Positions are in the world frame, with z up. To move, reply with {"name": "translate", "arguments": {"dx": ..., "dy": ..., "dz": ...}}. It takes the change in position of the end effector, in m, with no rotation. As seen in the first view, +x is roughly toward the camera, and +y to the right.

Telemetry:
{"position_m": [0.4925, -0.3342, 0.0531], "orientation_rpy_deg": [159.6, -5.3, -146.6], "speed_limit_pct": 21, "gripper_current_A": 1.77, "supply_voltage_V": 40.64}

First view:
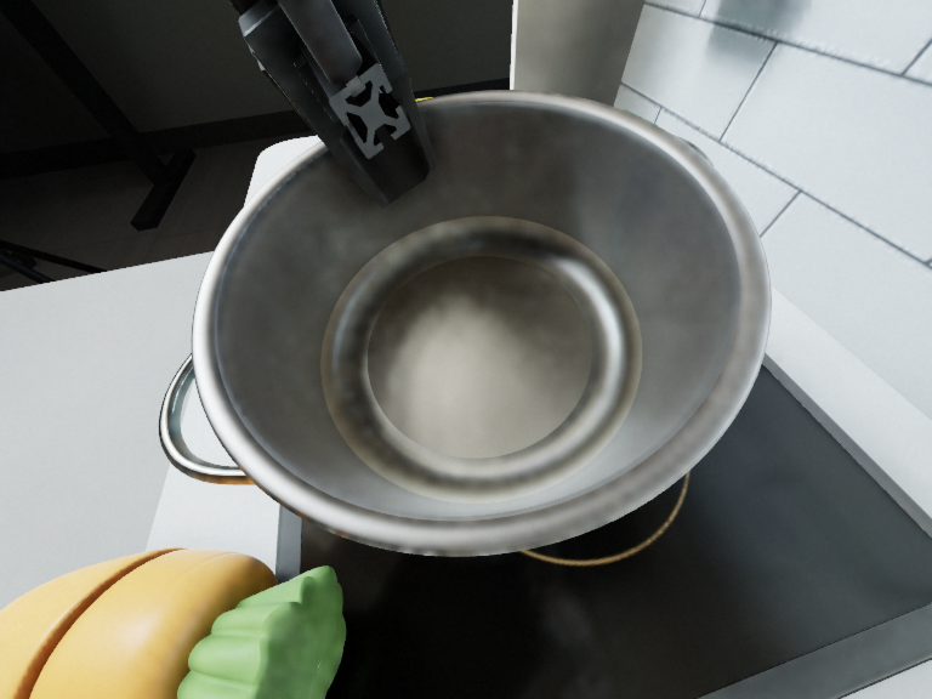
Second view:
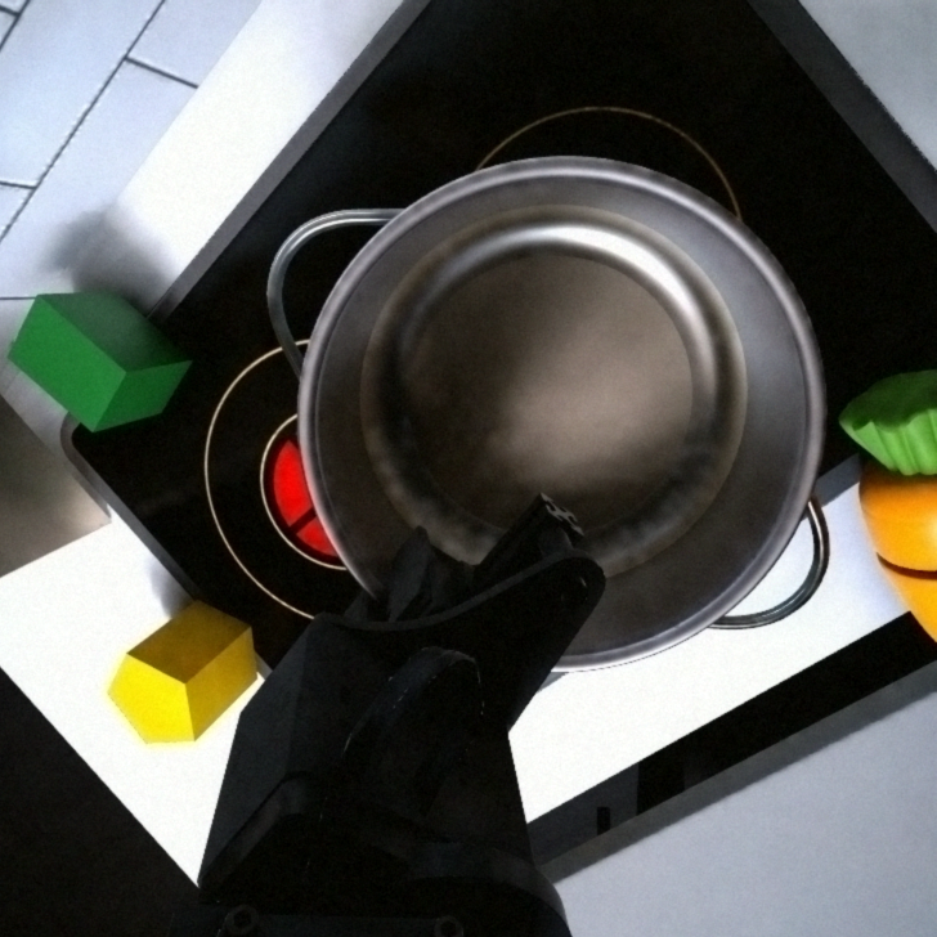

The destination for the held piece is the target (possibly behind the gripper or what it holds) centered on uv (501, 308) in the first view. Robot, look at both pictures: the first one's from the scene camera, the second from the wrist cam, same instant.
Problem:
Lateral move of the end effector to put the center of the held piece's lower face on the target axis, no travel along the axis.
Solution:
{"name": "translate", "arguments": {"dx": -0.0316, "dy": 0.0082, "dz": 0.0000}}
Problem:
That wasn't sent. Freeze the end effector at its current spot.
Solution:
{"name": "translate", "arguments": {"dx": 0.0000, "dy": 0.0000, "dz": 0.0000}}
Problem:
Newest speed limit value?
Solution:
21%
